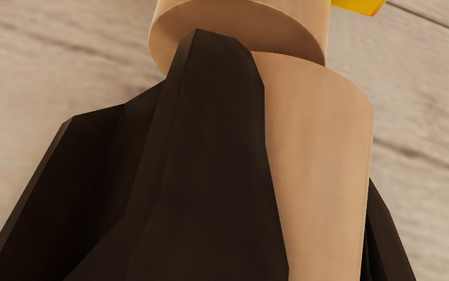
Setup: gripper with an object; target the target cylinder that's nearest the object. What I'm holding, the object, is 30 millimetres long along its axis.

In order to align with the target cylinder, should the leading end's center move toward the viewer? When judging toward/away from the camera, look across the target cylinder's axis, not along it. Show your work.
Leading end at (272, 110), target cylinder at (234, 62)
Gap along the axis ≈ 8.9 mm
Pushed straight on, it lands at (280, 61)
Its miss has a component of 8.5 px toward the viewer
Scale that way ≈ 3.87 px/mm
Offset = 8.5 / 3.87 = 2.2 mm
So: no
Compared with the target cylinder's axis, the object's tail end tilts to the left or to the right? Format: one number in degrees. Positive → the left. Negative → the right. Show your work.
Leading end at (272, 110)
10 mm back along its center line: (260, 172)
If it were straight, that would be at (263, 171)
The difference has a component of 2.9 px to the left
At about 7.26 px/mm, that's 2.9 / 7.26 = 0.4 mm
Its tail end leans asin(0.4 / 10) = 2° that way, so its leading end points to the right
So: 2
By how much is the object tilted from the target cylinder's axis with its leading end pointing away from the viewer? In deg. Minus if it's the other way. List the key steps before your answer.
Leading end at (272, 110)
10 mm back along its center line: (260, 172)
If it were straight, that would be at (263, 171)
The difference has a component of 1.4 px away from the viewer
At about 3.01 px/mm, that's 1.4 / 3.01 = 0.5 mm
Its tail end leans asin(0.5 / 10) = 3° that way, so its leading end points toward the viewer
So: -3
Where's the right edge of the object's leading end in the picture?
(369, 131)
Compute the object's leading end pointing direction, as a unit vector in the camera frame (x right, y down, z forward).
[0.22, -0.88, 0.41]
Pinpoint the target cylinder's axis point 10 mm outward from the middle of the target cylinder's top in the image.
(223, 115)
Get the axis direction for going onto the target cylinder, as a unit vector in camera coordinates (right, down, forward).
[0.18, -0.87, 0.46]
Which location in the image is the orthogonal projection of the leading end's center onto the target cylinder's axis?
(225, 109)
